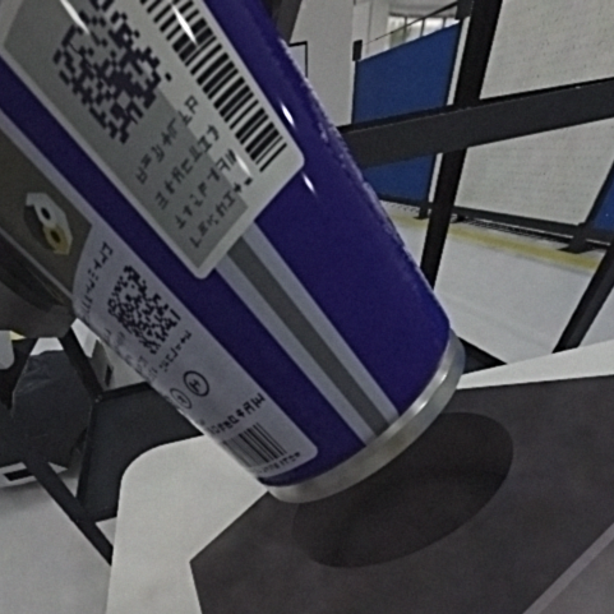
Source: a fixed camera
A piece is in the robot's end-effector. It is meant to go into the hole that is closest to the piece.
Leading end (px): (349, 418)
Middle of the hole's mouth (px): (382, 481)
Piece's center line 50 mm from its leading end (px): (155, 189)
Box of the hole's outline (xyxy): [292, 412, 513, 567]
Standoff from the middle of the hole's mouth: 17.9 mm
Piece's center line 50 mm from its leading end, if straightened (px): (185, 165)
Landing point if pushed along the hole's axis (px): (389, 481)
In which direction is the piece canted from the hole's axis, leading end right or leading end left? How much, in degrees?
Right, 6°
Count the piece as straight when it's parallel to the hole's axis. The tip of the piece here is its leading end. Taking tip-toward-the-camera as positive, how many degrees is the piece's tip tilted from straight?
-4 degrees
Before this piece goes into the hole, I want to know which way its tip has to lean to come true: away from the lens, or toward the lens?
Toward the lens
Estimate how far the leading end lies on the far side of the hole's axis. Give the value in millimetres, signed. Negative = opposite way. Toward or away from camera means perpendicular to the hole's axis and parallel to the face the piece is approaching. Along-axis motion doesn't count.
-1.8
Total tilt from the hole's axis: 8°
